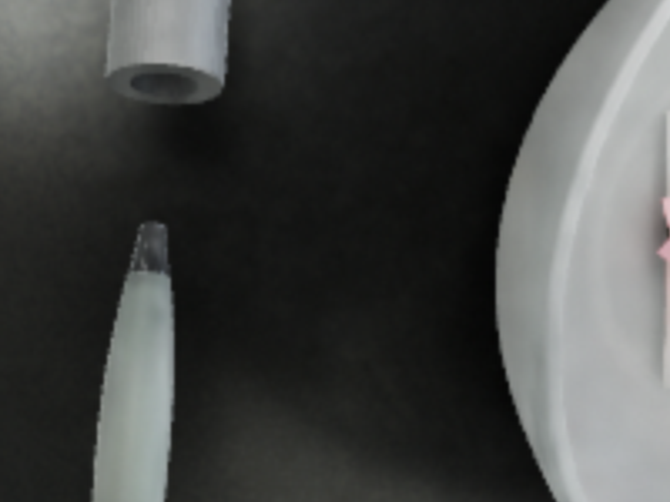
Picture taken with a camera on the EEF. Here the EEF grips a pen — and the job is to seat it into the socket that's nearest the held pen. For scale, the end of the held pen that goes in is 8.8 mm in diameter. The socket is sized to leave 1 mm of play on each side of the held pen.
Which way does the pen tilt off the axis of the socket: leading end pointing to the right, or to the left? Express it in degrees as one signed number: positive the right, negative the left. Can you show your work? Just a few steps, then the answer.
Leading end at (153, 225)
30 mm back along its center line: (135, 417)
If it were straight, that would be at (139, 417)
The difference has a component of 3.4 px to the left
At about 6.6 px/mm, that's 3.4 / 6.6 = 0.5 mm
Its tail end leans asin(0.5 / 30) = 1° that way, so its leading end points to the right
Answer: +1
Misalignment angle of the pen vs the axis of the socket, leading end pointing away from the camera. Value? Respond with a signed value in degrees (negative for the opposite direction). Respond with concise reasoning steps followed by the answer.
If it were straight, the pen would be seen about 80° from end-on
It's seen about 74° from end-on
Its tail end leans 80 - 74 = 6° nearer to the camera, so its leading end points further from the camera
Answer: +6
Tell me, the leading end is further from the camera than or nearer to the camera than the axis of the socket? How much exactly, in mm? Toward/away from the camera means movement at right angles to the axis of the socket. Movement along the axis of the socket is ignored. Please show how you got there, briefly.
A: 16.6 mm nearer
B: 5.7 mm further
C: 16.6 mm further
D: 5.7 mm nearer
Leading end at (153, 225), socket at (164, 85)
Gap along the axis ≈ 21.1 mm
Pushed straight in, it lands at (163, 97)
Its miss has a component of 12.1 px further from the camera
Scale that way ≈ 2.13 px/mm
Offset = 12.1 / 2.13 = 5.7 mm
Answer: B
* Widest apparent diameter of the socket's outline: 70 px
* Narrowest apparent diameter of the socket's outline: 24 px
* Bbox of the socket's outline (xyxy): [129, 72, 199, 97]
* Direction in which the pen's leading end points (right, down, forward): [0.09, -0.97, 0.24]
